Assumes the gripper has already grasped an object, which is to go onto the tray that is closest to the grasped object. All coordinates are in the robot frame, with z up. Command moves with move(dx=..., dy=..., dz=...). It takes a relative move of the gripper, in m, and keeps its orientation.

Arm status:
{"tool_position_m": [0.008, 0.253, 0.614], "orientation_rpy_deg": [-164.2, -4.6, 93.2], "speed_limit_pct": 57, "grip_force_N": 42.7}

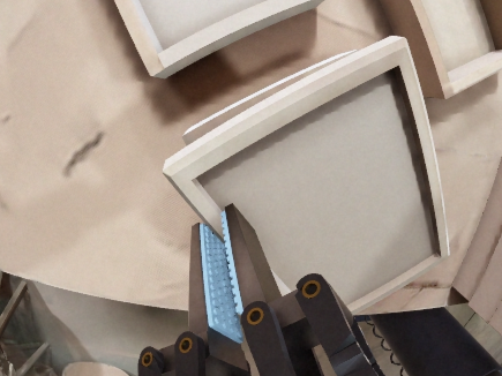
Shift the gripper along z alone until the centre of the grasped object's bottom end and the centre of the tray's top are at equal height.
move(dx=0.000, dy=0.000, dz=-0.031)
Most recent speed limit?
57%
